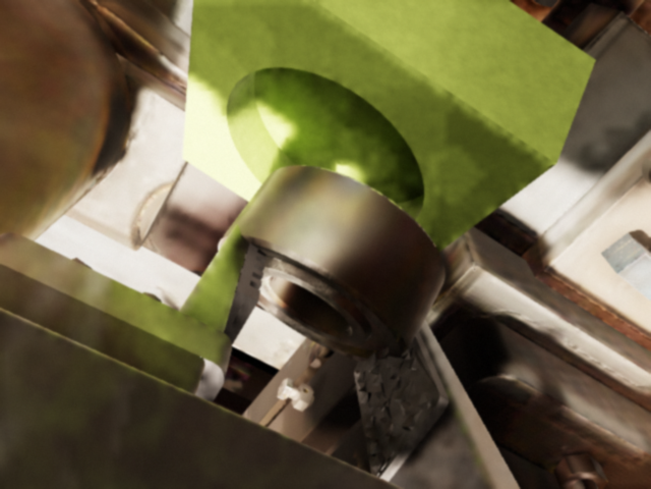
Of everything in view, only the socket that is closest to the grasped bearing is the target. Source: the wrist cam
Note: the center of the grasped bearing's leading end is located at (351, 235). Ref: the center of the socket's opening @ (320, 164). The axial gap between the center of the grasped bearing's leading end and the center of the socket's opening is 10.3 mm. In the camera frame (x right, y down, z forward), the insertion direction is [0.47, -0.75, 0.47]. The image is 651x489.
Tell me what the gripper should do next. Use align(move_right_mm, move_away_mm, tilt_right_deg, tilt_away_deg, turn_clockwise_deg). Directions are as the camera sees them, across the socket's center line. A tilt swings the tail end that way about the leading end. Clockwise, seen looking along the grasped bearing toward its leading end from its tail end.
align(-16.2, -3.5, 1, -4, 0)
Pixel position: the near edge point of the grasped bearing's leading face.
(386, 193)
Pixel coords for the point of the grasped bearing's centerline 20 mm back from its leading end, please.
(310, 301)
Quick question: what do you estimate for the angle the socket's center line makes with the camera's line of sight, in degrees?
55°
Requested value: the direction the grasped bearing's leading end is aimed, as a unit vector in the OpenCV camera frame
[0.50, -0.77, 0.40]
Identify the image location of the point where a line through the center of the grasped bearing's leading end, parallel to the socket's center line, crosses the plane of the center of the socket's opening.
(369, 205)
